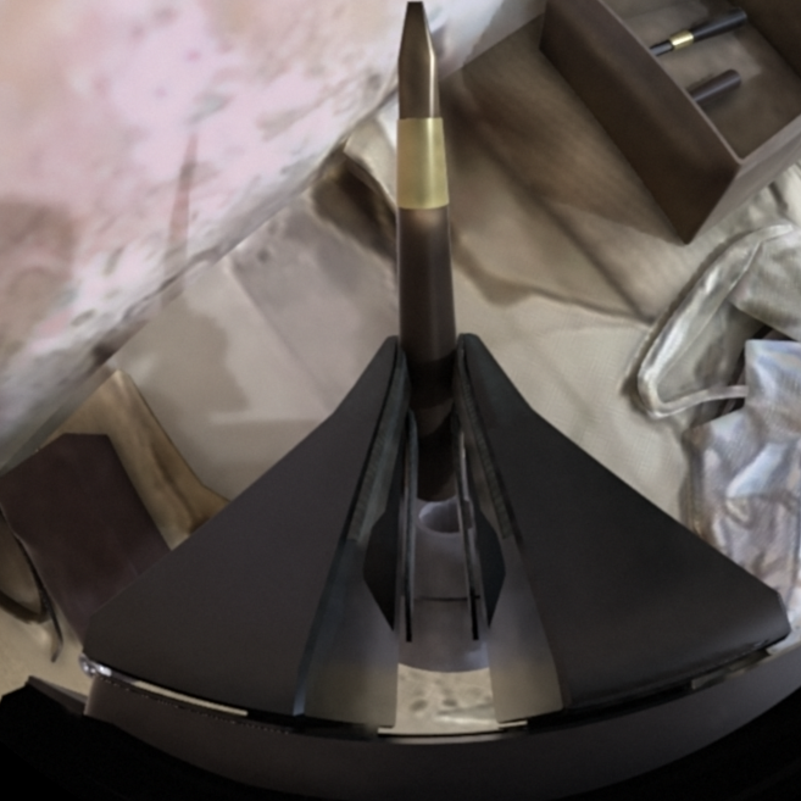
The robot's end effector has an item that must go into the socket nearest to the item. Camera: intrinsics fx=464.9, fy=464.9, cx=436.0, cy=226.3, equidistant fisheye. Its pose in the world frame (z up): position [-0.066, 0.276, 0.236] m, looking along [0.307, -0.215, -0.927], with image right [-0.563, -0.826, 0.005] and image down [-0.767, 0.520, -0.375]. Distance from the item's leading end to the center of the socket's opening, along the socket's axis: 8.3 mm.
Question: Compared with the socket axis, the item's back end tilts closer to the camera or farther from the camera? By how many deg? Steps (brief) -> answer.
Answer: If it were straight, the item would be seen about 55° from end-on
It's seen about 43° from end-on
Its back end leans 55 - 43 = 12° closer to the camera, so its leading end points farther from the camera
So: Closer, 12°
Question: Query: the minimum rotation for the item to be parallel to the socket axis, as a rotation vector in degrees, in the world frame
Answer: [7, 10, 0]
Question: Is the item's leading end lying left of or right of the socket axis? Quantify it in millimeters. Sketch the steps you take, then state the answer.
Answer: Leading end at (435, 485), socket at (450, 514)
Gap along the axis ≈ 8.3 mm
Pushed straight in, it lands at (436, 510)
Its miss has a component of 13.8 px left
Scale that way ≈ 3.96 px/mm
Offset = 13.8 / 3.96 = 3.5 mm
So: Left, 3.5 mm
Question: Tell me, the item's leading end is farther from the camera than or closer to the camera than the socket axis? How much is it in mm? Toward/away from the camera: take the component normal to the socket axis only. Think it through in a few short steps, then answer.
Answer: Leading end at (435, 485), socket at (450, 514)
Gap along the axis ≈ 8.3 mm
Pushed straight in, it lands at (436, 510)
Its miss has a component of 4.9 px farther from the camera
Scale that way ≈ 2.29 px/mm
Offset = 4.9 / 2.29 = 2.1 mm
So: Farther, 2.1 mm
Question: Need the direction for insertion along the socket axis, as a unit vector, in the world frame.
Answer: [-0.77, 0.48, -0.42]
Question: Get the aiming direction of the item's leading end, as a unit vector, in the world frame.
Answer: [-0.68, 0.42, -0.60]
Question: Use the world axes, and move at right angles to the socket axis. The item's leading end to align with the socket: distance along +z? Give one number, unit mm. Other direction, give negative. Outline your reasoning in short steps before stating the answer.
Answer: Move right ≈ 3.5 mm, along [-0.53, -0.85, 0.01]
Move farther from the camera ≈ -2.2 mm, along [0.35, -0.23, -0.91]
z: 3.5 × 0.01 + -2.2 × -0.91 = 2.0 mm
So: +2.0
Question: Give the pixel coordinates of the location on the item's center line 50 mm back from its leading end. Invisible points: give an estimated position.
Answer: (426, 307)
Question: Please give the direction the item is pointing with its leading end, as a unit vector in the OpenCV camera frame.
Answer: [0.03, 0.96, 0.26]
